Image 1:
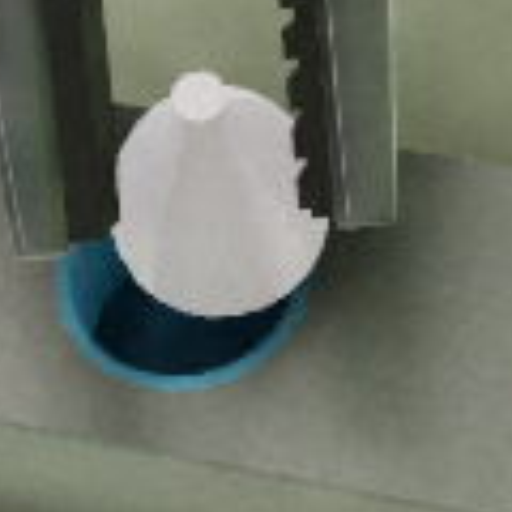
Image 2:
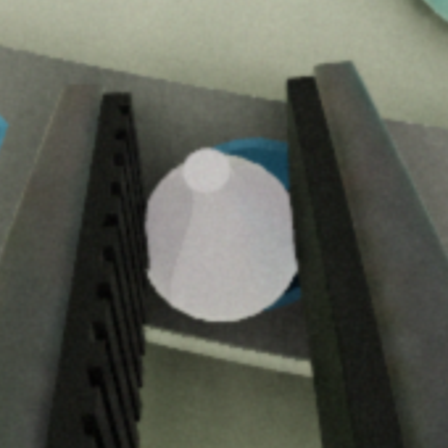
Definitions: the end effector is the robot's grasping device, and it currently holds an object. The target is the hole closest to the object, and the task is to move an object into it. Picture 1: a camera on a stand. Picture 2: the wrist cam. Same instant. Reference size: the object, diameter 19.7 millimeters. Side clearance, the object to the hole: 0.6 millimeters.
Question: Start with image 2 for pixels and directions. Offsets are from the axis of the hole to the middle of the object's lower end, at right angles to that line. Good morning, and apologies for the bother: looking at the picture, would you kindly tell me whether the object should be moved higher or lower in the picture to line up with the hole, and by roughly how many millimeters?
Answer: Higher, by 3.8 mm

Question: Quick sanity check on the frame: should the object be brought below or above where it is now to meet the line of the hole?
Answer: Above

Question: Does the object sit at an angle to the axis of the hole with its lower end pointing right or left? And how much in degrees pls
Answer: right, 1°

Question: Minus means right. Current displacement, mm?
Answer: 4.0 mm

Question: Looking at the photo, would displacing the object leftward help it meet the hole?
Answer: No

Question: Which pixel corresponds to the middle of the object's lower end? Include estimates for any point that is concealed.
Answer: (222, 247)

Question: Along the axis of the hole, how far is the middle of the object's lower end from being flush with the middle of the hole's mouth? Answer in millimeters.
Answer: 2.8 mm

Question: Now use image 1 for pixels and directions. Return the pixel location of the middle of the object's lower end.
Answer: (221, 218)

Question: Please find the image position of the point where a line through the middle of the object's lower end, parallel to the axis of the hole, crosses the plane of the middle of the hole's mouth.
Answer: (224, 232)

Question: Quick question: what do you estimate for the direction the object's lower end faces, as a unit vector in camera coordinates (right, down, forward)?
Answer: [0.19, 0.33, 0.92]

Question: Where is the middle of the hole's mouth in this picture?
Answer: (181, 272)

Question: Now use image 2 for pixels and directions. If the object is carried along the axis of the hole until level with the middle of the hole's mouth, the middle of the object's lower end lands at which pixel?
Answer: (223, 252)

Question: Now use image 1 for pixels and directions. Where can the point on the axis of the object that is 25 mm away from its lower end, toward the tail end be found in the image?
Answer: (198, 102)

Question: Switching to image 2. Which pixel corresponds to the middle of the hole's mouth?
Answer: (253, 222)

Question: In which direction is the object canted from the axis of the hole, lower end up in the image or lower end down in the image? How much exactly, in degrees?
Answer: down, 4°

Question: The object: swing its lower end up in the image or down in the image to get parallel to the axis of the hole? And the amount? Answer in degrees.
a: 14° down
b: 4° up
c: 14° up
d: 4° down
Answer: b

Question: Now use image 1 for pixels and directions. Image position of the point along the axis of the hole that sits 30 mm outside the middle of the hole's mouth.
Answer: (143, 114)

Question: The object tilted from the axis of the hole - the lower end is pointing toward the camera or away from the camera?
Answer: away
